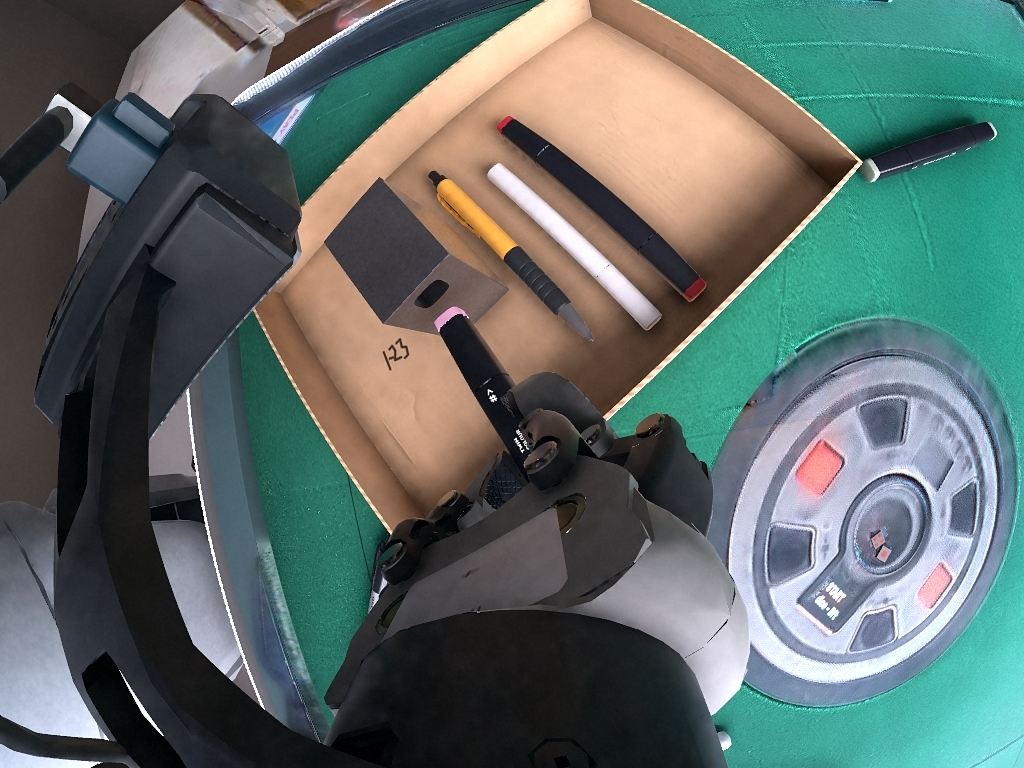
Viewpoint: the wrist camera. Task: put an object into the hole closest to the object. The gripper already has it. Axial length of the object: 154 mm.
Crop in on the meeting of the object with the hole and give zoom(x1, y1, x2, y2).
zoom(370, 220, 550, 400)
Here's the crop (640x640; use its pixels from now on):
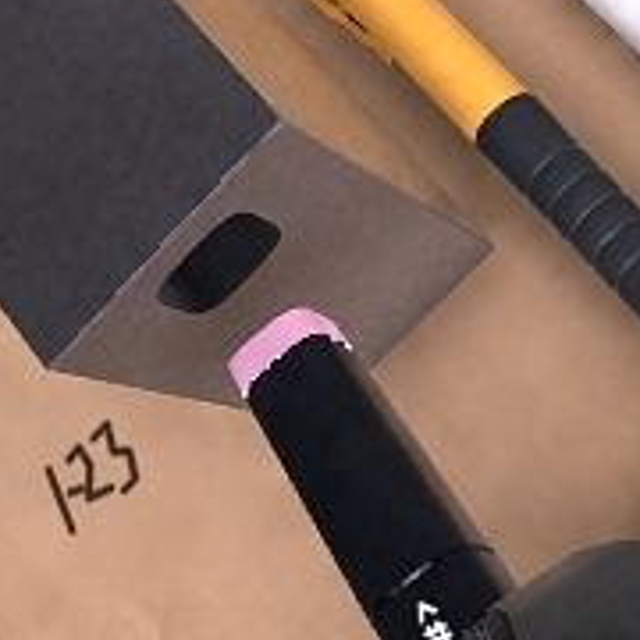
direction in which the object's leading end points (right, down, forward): [-0.52, -0.81, 0.27]
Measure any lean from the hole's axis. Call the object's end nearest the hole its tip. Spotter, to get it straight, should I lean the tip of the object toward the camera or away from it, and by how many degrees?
Toward the camera, 4°
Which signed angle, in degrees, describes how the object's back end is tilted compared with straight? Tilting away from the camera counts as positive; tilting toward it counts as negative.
-4°
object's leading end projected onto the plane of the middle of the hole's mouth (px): [225, 276]
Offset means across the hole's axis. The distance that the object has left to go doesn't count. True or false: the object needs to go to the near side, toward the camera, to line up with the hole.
True
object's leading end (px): [279, 341]
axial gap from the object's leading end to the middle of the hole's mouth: 11.4 mm
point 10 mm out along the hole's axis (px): [267, 321]
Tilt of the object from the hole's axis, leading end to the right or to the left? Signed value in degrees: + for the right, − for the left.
7
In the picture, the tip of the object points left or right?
right
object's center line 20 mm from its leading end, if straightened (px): [378, 461]
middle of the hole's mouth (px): [220, 264]
